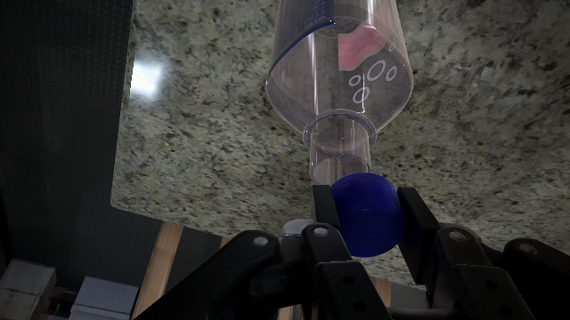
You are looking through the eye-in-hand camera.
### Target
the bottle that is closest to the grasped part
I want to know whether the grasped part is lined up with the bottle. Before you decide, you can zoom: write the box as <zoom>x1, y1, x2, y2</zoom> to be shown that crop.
<zoom>280, 90, 460, 270</zoom>
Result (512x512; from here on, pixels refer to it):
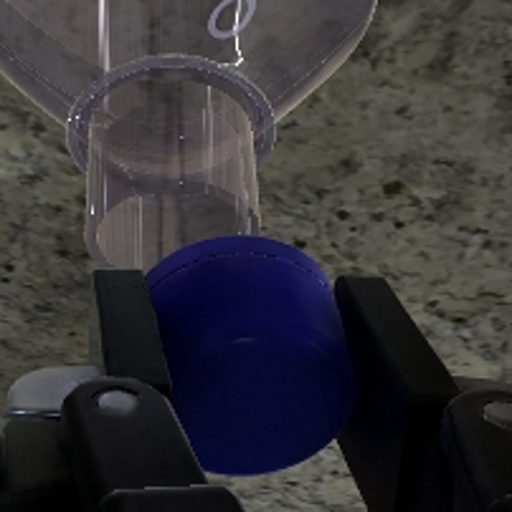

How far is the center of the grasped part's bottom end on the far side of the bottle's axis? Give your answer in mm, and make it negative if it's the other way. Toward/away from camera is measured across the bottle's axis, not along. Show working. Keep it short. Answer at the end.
Leading end at (230,314), bottle at (172,238)
Gap along the axis ≈ 6.4 mm
Pushed straight on, it lands at (228,280)
Its miss has a component of 43.4 px farther from the camera
Scale that way ≈ 4.25 px/mm
Offset = 43.4 / 4.25 = 10.2 mm
So: +10.2

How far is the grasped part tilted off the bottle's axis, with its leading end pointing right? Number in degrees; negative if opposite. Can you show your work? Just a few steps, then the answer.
Leading end at (230,314)
10 mm back along its center line: (239,362)
If it were straight, that would be at (233,372)
The difference has a component of 5.8 px right
At about 7.29 px/mm, that's 5.8 / 7.29 = 0.8 mm
Its back end leans asin(0.8 / 10) = 5° that way, so its leading end points left
So: -5

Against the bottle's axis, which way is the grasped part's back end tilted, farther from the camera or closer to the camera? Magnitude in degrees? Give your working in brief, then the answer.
Leading end at (230,314)
10 mm back along its center line: (239,362)
If it were straight, that would be at (233,372)
The difference has a component of 8.3 px closer to the camera
At about 3.98 px/mm, that's 8.3 / 3.98 = 2.1 mm
Its back end leans asin(2.1 / 10) = 12° that way, so its leading end points farther from the camera
So: closer, 12°

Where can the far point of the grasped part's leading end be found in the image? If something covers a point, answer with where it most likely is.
(233,387)

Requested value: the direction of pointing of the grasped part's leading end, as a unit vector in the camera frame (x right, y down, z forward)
[0.02, -0.59, 0.81]
